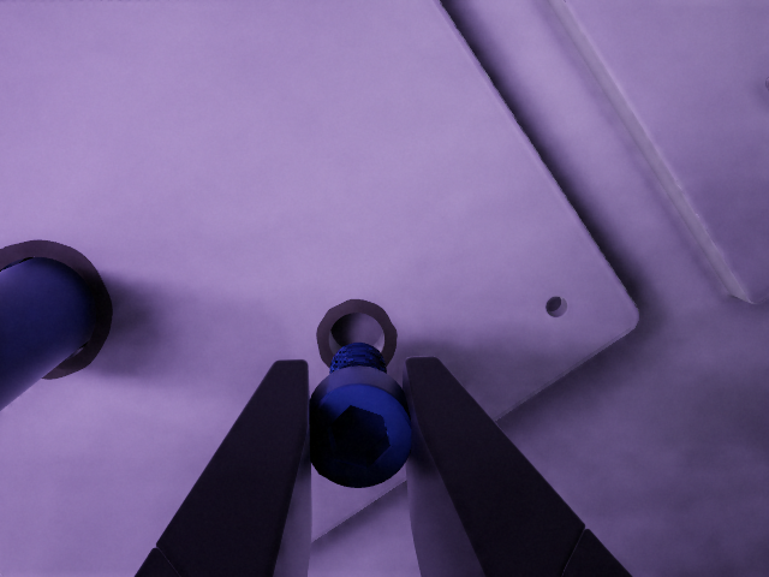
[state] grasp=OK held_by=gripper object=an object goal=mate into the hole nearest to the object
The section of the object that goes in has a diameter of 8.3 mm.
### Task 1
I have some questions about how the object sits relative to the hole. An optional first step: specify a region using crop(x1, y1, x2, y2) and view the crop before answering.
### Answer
crop(270, 280, 480, 490)
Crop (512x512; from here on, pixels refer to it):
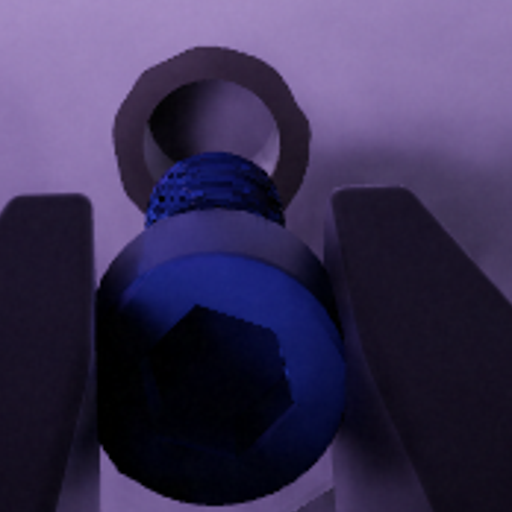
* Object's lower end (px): (215, 214)
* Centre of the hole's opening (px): (211, 145)
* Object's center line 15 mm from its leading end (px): (215, 287)
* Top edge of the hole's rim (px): (211, 78)
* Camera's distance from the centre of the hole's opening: 13.8 cm
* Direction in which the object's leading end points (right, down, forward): [-0.03, -0.17, 0.98]
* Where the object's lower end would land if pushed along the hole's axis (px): (214, 170)
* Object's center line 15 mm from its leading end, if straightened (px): (215, 291)
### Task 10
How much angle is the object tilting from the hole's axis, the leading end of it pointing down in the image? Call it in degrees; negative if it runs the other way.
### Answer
+1
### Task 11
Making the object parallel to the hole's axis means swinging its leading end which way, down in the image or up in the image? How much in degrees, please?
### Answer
1° up
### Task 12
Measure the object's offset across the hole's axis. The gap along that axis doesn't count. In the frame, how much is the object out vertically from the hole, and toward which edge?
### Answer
2 mm, toward the bottom edge
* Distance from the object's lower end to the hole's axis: 2 mm
